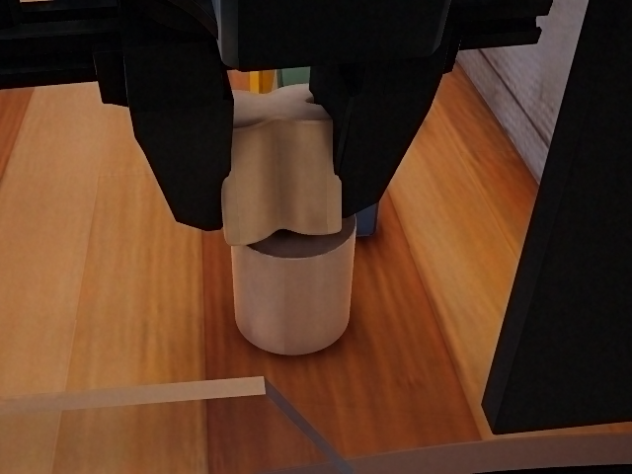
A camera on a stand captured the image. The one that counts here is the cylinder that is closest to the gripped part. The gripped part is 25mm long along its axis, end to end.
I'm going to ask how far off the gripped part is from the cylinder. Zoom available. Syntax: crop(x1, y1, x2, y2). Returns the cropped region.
crop(100, 60, 430, 390)
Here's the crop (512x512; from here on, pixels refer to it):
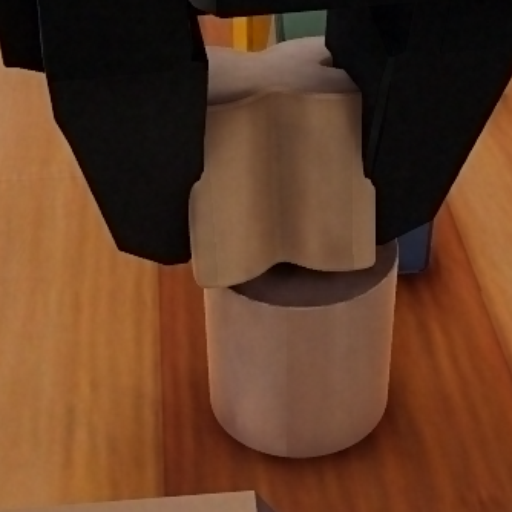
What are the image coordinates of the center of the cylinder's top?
(300, 243)
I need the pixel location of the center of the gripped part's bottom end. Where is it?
(273, 239)
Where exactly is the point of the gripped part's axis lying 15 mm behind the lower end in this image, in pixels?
(268, 140)
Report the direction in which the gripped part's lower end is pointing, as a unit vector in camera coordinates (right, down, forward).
[0.02, 0.88, 0.48]
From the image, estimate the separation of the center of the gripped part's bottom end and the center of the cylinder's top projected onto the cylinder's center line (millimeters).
3.8 mm
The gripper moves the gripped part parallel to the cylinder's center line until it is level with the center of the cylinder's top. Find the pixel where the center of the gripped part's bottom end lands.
(273, 261)
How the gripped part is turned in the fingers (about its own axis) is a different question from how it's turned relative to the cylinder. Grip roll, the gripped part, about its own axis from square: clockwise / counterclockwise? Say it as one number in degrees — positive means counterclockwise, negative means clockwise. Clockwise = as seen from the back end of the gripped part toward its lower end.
-1
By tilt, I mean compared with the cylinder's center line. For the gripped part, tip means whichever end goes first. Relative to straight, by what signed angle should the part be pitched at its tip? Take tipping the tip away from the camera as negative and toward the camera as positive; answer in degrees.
-10°
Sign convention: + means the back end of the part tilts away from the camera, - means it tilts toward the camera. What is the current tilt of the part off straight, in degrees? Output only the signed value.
+10
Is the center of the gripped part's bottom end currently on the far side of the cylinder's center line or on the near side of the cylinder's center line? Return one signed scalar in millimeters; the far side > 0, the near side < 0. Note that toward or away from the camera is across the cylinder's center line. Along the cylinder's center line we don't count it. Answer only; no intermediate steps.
-4.2
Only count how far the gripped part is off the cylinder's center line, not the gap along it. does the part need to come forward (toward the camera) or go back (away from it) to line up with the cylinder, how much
back, 4.2 mm
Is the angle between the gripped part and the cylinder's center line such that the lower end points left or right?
Right
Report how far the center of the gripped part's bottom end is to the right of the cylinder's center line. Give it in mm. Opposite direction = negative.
-3.9
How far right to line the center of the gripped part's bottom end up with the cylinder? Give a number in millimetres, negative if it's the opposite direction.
+3.9
